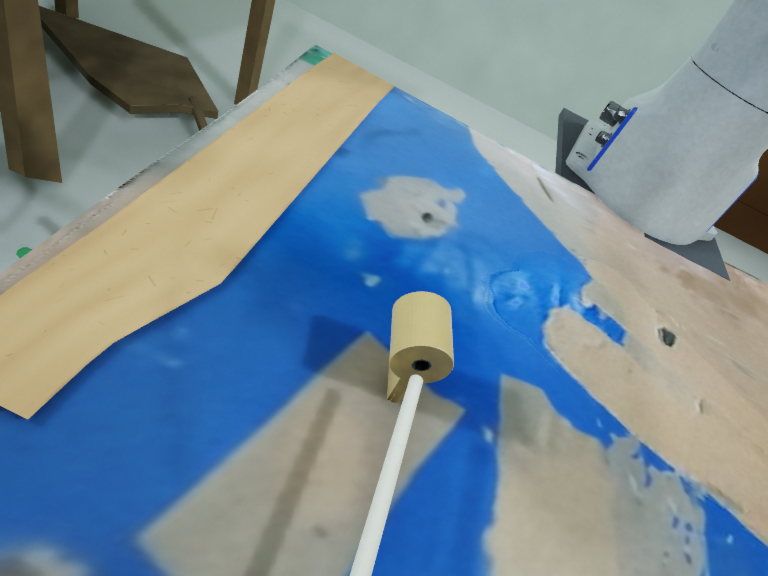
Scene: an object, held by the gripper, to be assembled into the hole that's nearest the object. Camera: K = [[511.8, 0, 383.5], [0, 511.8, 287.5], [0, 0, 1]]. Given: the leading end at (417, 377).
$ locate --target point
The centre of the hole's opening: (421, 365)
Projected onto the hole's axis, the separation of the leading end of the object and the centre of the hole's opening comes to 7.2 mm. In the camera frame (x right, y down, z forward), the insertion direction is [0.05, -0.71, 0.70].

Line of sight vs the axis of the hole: 54°
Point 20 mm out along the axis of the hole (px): (421, 400)
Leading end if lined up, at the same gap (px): (421, 377)
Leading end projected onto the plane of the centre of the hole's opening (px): (417, 365)

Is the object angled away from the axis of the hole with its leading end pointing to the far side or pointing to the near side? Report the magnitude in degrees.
5° to the far side

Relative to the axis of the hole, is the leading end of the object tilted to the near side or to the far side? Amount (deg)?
5° to the far side

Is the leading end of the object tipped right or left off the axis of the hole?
Right

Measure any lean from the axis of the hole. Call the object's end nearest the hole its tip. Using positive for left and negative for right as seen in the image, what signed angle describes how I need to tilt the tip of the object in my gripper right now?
12°
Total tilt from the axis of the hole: 13°
